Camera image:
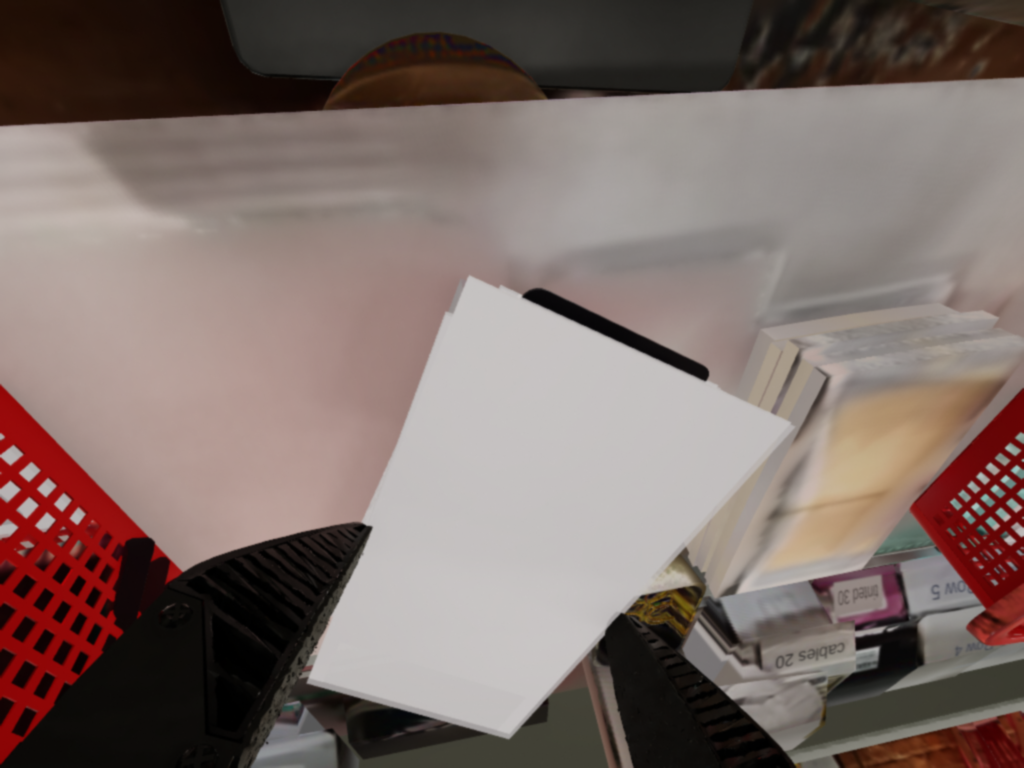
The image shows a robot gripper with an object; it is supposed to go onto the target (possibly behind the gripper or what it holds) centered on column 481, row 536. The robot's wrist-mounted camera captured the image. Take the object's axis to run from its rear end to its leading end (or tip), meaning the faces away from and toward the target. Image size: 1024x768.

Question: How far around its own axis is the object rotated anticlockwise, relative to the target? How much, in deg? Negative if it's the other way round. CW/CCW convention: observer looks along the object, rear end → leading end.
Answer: -1
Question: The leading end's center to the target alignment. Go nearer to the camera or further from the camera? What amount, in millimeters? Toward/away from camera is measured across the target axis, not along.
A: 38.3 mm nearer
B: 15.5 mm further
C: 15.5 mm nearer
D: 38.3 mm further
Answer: B
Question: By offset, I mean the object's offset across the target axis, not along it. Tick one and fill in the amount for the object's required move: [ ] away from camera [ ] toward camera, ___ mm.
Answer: Away from camera, 15.5 mm
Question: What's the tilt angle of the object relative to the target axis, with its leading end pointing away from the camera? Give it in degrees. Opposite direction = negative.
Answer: 10
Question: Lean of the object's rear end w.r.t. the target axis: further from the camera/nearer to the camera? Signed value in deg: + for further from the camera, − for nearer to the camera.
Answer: -10
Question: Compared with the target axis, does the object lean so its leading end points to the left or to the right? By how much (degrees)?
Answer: right, 11 deg
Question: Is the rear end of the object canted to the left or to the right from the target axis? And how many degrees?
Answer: left, 11 deg
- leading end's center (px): [495, 578]
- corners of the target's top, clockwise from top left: [445, 313], [699, 393], [499, 642], [324, 638]
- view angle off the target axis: 56 deg
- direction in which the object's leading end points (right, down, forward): [0.04, -0.45, 0.89]
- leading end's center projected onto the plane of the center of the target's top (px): [487, 510]
